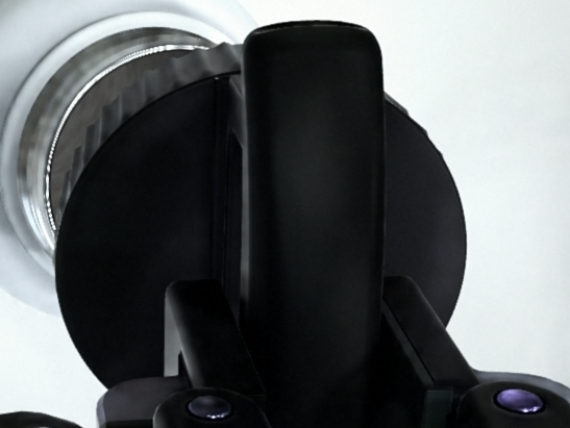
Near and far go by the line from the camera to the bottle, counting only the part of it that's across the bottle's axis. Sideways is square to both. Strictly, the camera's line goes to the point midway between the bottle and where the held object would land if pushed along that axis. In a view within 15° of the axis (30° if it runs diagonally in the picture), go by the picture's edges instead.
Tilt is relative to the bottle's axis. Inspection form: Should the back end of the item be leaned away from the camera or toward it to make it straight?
The back end should be leaned 10.8° away from the camera.

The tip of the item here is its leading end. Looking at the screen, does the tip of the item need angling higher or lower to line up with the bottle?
Lower

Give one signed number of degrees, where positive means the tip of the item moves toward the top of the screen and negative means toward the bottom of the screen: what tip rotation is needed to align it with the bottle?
-13.9
